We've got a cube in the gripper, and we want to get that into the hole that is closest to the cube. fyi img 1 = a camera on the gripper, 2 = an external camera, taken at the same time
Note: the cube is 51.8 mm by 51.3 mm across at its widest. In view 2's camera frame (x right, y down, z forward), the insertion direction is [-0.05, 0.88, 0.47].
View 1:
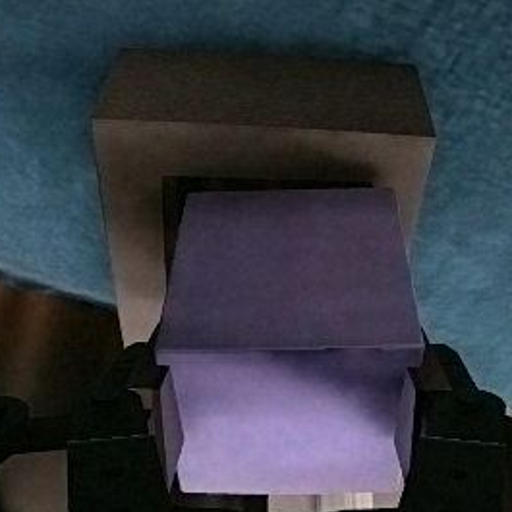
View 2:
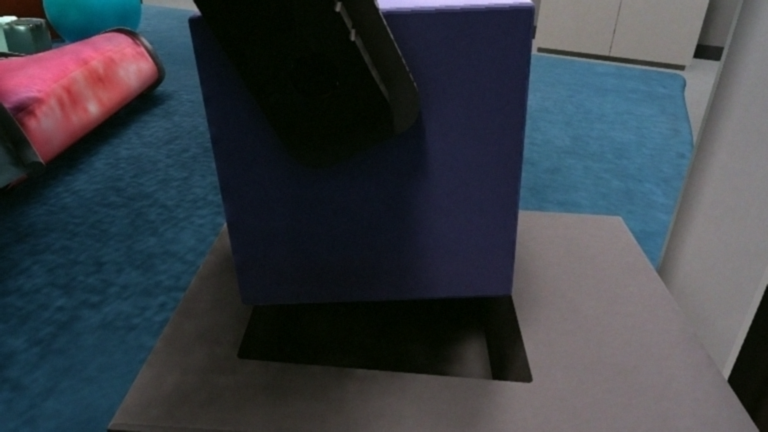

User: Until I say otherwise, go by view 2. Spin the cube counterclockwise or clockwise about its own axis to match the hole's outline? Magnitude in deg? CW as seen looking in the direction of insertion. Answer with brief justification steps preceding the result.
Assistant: Across its leading end, its midline runs from (254, 239) to (486, 228)
Matched to the hole, that would run from (256, 235) to (488, 233)
So it's rolled about 4° counterclockwise
Final answer: clockwise, 4 deg

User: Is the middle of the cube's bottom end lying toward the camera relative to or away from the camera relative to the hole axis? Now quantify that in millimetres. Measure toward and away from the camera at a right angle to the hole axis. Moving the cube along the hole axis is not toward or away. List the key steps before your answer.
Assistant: View 2: leading end at (371, 234), hole at (385, 285)
View 1: leading end at (289, 268), hole at (260, 255)
Let g be the gap along the axis, d the offset away from view 2's camera, and s the offset to the right in view 2
s ≈ -3.7 mm
In view 2 it looks 11.1 mm out along the axis: 0.82 g + 0.57 d + 0.01 s = 11.1
In view 1 it looks 7.6 mm across the axis (right is positive): 1.0 d + 0.03 s = 7.6
Solving: g = 8.2 mm, d = 7.7 mm
Final answer: away, 7.7 mm

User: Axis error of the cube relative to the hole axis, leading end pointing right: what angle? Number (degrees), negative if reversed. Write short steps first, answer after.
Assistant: Leading end at (371, 234)
10 mm back along its center line: (368, 194)
If it were straight, that would be at (372, 193)
The difference has a component of 3.9 px left
At about 4.67 px/mm, that's 3.9 / 4.67 = 0.8 mm
Its rear end leans asin(0.8 / 10) = 5° that way, so its leading end points right
Final answer: +5

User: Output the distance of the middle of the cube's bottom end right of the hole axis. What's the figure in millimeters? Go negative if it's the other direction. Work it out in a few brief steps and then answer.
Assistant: Leading end at (371, 234), hole at (385, 285)
Gap along the axis ≈ 8.2 mm
Pushed straight in, it lands at (369, 265)
Its miss has a component of 16.6 px left
Scale that way ≈ 4.48 px/mm
Offset = 16.6 / 4.48 = 3.7 mm
Final answer: -3.7

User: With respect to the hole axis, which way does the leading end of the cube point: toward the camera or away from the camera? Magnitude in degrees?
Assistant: away, 1 deg
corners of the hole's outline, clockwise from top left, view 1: (156, 171), (373, 183), (347, 324), (168, 315)
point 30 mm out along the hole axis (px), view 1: (256, 342)
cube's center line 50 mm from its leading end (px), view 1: (287, 424)
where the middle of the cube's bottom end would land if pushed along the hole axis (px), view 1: (289, 246)

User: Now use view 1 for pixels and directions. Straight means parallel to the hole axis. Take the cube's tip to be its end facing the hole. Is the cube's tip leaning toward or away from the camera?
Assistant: It's leaning away from the camera.
